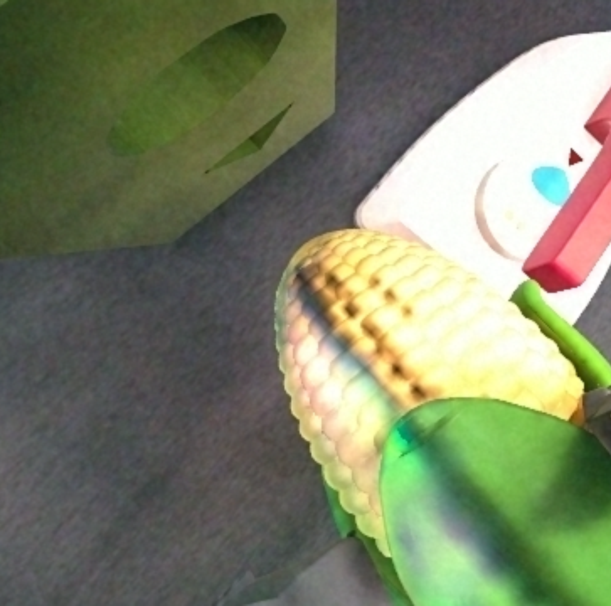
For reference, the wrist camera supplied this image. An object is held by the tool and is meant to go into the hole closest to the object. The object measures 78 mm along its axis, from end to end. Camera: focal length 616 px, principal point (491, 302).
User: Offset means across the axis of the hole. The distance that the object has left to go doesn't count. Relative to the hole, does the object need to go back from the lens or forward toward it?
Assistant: Back from the lens, 2.0 mm.
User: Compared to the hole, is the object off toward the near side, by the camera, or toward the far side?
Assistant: Toward the near side, 2.0 mm.
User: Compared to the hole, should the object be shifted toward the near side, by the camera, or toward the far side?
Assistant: Toward the far side, 2.0 mm.
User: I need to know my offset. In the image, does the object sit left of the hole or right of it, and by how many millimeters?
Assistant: Left of it, 3.7 mm
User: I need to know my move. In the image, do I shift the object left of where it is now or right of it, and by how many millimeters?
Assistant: Right of it, 3.7 mm
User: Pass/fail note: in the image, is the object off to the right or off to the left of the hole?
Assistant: Off to the left
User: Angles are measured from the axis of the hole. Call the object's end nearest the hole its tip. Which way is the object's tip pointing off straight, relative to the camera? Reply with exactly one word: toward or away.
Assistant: away
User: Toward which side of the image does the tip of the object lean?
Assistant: Right
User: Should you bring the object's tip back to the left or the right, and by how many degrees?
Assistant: The left, 2.6°
